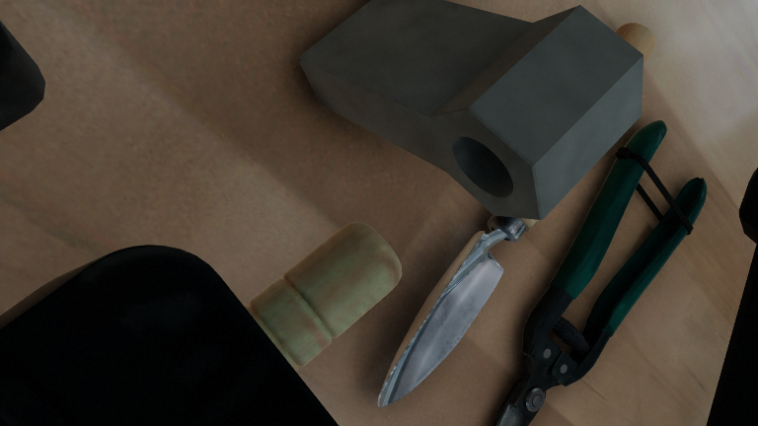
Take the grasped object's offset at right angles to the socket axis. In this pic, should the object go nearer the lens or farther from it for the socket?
Farther
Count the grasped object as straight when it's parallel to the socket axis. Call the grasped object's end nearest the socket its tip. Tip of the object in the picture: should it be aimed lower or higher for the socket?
higher
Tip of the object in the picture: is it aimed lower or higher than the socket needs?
lower
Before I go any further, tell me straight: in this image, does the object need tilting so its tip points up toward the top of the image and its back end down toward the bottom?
Yes
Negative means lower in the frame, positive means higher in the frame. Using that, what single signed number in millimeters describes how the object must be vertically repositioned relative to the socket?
-2.8 mm
